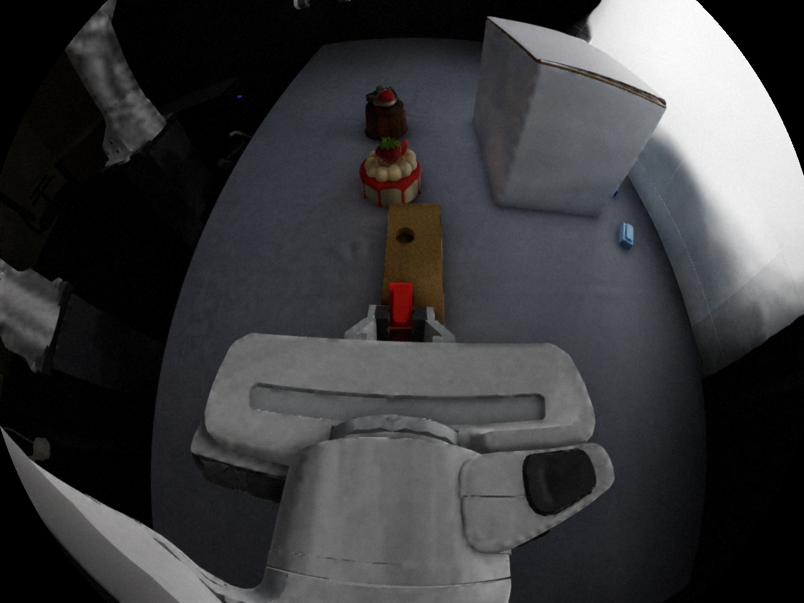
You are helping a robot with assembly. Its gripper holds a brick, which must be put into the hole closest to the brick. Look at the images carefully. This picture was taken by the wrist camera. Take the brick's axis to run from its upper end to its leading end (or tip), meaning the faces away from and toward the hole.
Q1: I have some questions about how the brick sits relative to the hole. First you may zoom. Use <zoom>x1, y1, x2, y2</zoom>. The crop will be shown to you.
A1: <zoom>360, 260, 460, 360</zoom>
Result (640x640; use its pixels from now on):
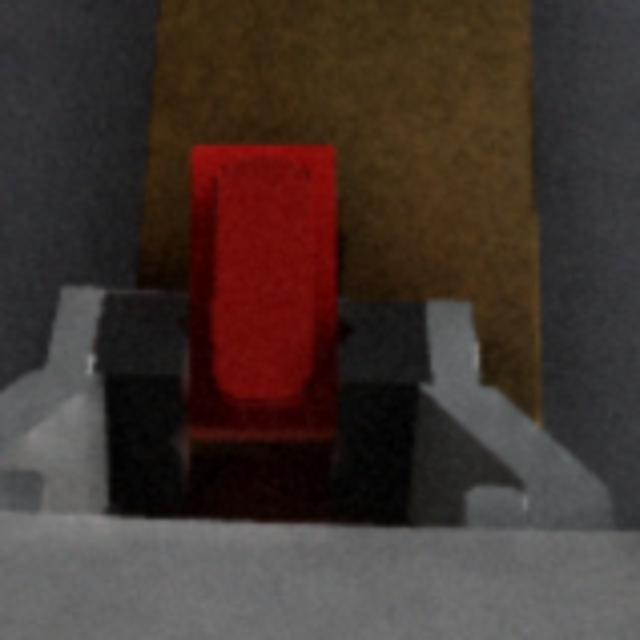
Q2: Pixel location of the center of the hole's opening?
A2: (267,322)
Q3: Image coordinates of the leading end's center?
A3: (264,301)
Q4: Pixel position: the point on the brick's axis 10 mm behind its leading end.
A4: (262,284)
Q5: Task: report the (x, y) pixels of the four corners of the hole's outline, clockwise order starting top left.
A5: (199,194), (345,197), (338,459), (184,454)
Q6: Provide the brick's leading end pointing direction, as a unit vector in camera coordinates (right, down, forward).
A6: [0.01, 0.20, 0.98]
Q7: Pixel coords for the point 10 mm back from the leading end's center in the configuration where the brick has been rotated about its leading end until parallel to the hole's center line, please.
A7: (261,265)
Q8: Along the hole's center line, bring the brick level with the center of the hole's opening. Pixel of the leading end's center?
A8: (265,326)
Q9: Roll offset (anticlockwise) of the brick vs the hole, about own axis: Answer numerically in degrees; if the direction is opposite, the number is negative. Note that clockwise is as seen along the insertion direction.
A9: 2
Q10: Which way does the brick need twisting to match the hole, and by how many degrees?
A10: Clockwise, 2°
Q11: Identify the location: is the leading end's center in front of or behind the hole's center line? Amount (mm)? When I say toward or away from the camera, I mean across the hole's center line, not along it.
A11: 0 mm
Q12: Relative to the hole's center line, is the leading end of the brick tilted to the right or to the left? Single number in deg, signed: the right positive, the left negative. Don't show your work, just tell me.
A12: 0
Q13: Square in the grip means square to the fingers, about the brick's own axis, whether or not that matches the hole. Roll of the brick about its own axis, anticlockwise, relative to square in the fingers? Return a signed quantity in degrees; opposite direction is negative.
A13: 2
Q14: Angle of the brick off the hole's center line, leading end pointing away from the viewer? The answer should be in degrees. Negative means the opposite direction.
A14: 13
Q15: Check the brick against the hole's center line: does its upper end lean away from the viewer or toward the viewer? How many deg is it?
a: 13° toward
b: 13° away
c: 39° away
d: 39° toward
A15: a
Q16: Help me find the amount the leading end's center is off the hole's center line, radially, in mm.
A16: 0
